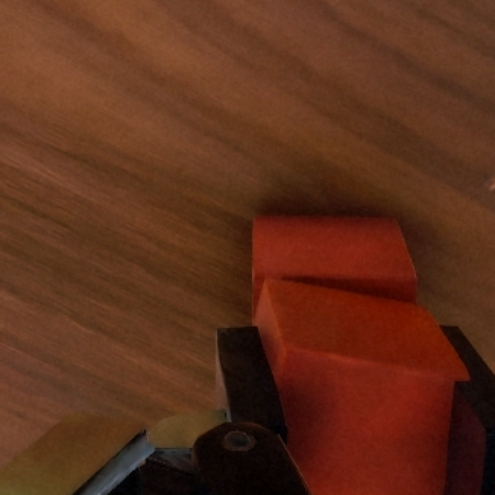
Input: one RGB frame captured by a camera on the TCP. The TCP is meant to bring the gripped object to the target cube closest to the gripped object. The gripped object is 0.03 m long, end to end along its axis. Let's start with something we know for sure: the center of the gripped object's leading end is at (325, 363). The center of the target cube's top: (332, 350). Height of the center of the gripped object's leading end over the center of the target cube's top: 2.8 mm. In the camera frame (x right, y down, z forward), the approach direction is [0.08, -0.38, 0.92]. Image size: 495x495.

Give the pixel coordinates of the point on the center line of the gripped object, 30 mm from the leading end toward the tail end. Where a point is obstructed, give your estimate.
(359, 448)

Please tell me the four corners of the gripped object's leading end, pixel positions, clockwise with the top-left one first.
(264, 275), (425, 304), (383, 446), (229, 420)

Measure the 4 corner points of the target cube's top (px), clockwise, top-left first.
(252, 275), (419, 276), (407, 423), (251, 419)

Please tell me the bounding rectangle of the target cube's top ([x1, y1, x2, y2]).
[251, 275, 419, 423]

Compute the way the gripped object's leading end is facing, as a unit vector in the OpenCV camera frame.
[-0.02, -0.31, 0.95]

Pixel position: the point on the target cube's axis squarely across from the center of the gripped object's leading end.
(333, 358)

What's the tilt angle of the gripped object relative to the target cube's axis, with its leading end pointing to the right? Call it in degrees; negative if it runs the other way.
-7

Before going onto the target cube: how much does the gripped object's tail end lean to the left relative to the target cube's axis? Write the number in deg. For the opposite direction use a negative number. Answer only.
-7

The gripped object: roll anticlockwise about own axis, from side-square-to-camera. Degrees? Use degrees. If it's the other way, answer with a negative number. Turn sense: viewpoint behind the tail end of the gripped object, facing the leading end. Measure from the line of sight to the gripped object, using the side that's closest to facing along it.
-34

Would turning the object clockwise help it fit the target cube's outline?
No.

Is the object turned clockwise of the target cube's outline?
Yes.

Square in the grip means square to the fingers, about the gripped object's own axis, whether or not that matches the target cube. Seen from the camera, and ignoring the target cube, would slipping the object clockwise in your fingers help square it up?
No

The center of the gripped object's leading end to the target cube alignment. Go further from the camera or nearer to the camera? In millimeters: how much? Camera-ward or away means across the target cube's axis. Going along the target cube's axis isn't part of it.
nearer, 0.8 mm

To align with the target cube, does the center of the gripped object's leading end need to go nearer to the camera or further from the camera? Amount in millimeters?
nearer, 0.8 mm

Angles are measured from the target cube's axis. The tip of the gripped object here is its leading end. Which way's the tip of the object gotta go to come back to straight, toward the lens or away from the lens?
Toward

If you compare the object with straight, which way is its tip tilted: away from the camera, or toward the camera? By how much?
Away from the camera, 3 degrees
